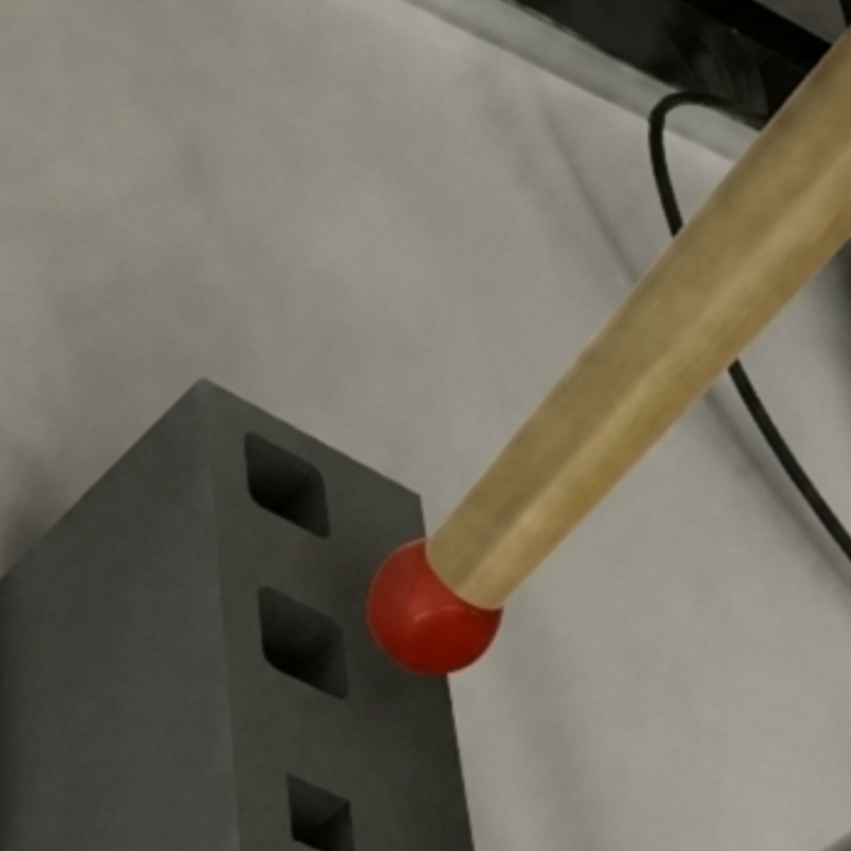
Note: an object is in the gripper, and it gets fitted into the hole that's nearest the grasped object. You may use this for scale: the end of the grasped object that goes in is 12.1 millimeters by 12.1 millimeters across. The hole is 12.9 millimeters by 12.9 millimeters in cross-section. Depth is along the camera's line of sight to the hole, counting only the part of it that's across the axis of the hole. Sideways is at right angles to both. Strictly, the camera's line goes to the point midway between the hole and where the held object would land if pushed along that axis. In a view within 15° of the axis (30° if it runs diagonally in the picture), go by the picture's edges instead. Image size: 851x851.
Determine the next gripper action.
Swing the object's back end 8° toward the bottom of the picture, pivoting on its leading end. Shift the object 7.5 mm toward the top of the picture. Then guide it straight in.
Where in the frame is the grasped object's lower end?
(401, 644)
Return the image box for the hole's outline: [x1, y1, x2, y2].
[256, 580, 350, 704]
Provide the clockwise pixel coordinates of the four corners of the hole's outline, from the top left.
(256, 580), (340, 622), (350, 704), (263, 663)
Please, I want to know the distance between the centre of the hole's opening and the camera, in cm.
28.1 cm
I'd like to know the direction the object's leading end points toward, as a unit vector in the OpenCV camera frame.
[-0.55, 0.64, 0.53]
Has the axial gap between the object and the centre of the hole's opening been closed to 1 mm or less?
no
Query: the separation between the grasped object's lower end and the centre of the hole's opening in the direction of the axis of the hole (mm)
10.0 mm
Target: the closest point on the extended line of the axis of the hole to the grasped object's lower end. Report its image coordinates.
(358, 594)
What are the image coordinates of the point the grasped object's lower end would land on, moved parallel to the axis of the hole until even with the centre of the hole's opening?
(345, 691)
